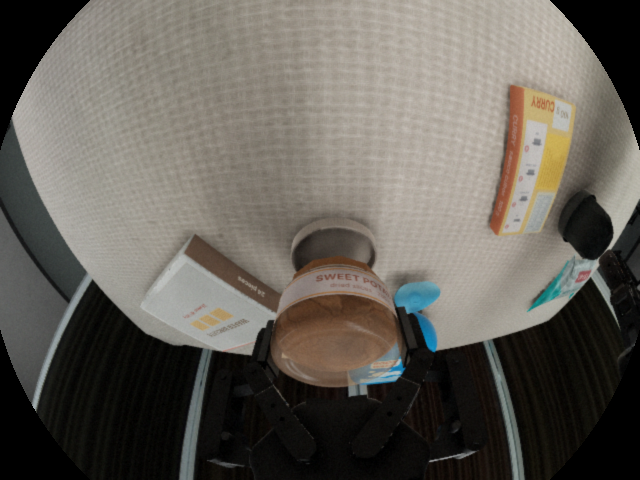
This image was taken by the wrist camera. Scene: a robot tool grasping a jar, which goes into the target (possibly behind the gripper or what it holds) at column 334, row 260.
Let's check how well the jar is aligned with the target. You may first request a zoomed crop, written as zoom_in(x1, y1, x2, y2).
zoom_in(200, 170, 470, 440)
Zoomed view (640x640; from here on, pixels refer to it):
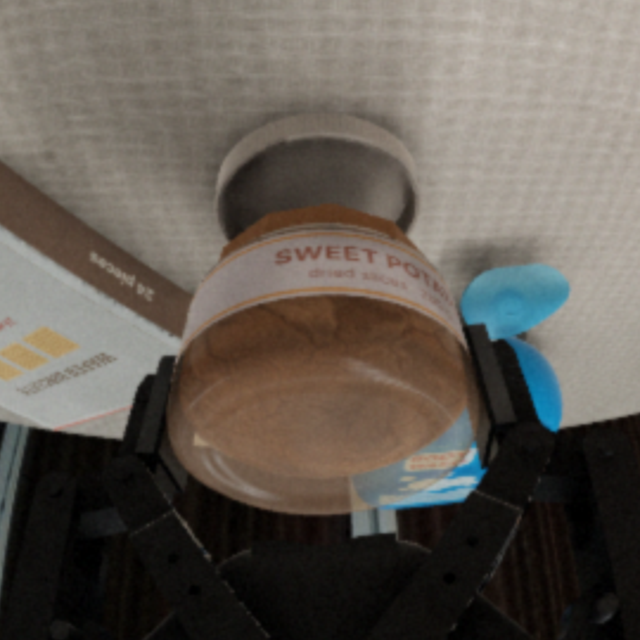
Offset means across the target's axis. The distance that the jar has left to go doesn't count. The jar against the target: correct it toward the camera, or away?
away
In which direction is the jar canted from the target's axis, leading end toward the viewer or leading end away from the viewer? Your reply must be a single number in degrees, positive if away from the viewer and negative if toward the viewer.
13.4
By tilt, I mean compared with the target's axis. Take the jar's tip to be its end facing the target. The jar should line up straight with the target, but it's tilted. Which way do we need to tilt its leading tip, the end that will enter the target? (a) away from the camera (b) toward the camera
b
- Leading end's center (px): (321, 298)
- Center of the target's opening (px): (318, 215)
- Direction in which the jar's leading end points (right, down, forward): [0.04, -0.47, 0.88]
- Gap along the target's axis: 42 mm
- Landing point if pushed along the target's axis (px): (317, 209)
